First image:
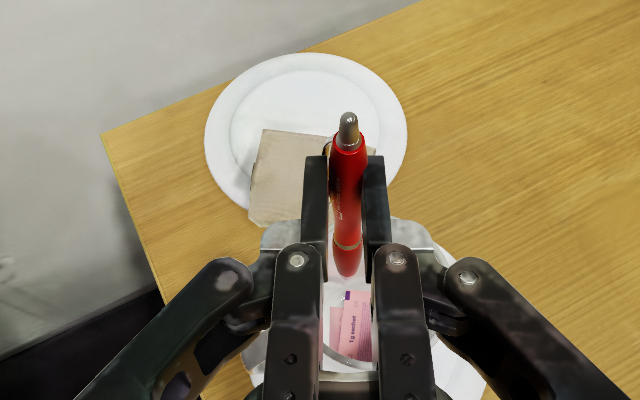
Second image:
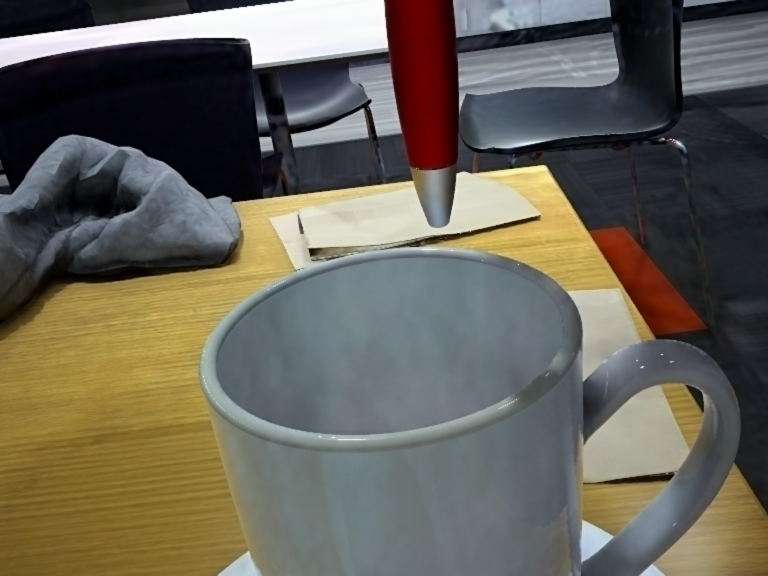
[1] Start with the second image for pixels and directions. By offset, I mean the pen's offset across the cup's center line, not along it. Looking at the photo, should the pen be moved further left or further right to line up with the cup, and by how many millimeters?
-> Further left, 14.4 mm
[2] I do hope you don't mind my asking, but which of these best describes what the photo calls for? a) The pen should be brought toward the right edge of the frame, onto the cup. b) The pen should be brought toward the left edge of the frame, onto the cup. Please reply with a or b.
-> b
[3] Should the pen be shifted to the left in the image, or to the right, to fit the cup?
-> It should be shifted to the left.
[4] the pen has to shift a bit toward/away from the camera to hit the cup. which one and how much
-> away, 3.6 mm
